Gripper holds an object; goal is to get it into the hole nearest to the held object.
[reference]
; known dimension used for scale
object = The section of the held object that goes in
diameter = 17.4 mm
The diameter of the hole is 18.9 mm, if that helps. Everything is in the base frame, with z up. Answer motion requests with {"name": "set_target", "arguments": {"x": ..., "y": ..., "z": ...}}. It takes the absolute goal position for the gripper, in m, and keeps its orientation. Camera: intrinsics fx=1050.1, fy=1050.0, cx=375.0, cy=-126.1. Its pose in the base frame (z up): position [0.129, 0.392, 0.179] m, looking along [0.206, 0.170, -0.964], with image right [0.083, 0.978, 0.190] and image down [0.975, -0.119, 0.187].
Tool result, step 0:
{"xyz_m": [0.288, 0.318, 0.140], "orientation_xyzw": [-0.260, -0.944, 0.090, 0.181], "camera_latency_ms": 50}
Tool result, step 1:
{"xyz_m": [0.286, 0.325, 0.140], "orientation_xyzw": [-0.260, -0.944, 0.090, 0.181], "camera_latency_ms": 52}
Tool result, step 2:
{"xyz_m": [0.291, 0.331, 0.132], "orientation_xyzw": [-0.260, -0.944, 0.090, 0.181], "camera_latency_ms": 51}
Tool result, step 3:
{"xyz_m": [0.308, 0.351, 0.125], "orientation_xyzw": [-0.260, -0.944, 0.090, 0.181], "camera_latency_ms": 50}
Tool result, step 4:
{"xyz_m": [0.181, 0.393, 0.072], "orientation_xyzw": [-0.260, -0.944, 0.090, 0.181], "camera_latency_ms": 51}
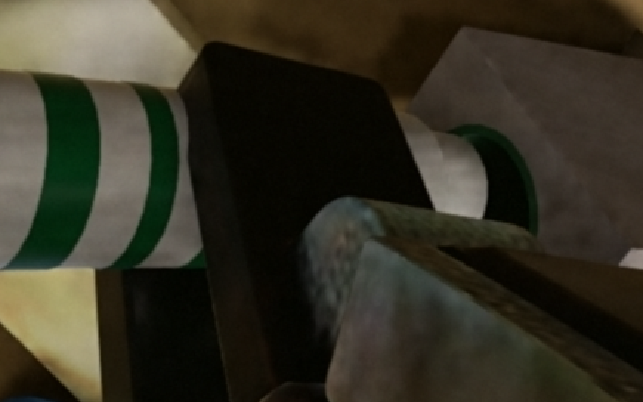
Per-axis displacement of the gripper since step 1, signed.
[-0.105, 0.068, -0.068]
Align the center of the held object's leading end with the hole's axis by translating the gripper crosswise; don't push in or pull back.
{"name": "set_target", "arguments": {"x": 0.183, "y": 0.393, "z": 0.074}}
